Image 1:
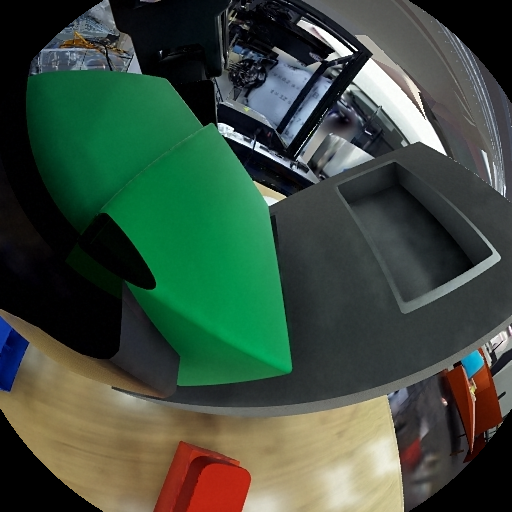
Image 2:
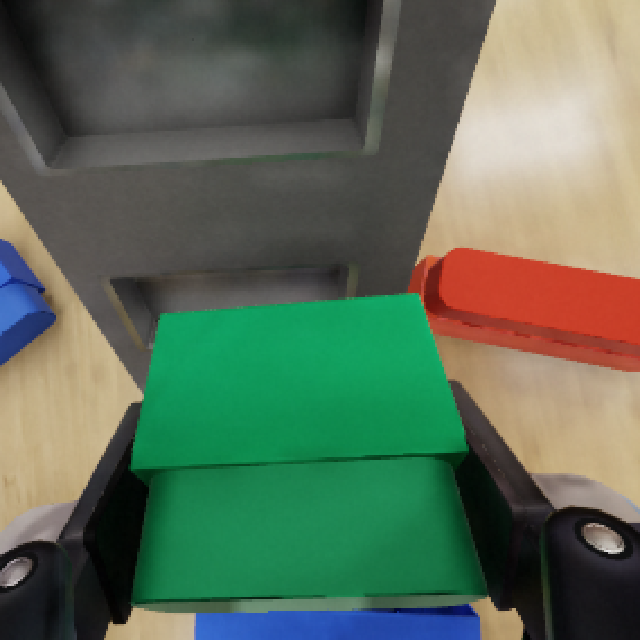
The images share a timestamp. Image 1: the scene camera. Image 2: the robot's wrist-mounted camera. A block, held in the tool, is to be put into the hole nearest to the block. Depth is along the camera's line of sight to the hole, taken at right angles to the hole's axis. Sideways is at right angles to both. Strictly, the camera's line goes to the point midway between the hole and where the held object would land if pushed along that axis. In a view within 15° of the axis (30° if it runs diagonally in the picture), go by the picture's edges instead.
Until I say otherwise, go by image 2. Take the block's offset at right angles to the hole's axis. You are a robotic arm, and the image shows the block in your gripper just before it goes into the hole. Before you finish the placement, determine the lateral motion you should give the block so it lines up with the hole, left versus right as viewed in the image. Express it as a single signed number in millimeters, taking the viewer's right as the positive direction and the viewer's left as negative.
-16.0 mm

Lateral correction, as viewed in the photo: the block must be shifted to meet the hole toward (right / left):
Left

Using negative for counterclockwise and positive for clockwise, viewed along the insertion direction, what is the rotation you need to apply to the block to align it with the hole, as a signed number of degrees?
+2.7°

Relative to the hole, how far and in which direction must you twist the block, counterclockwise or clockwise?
Twist it 2.7° clockwise.

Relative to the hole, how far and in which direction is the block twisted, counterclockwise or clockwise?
It's twisted 2.7° counterclockwise.

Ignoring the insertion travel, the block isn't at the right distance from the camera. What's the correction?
Move it farther from the camera.

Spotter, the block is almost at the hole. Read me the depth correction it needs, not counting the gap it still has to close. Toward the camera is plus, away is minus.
-9.4 mm
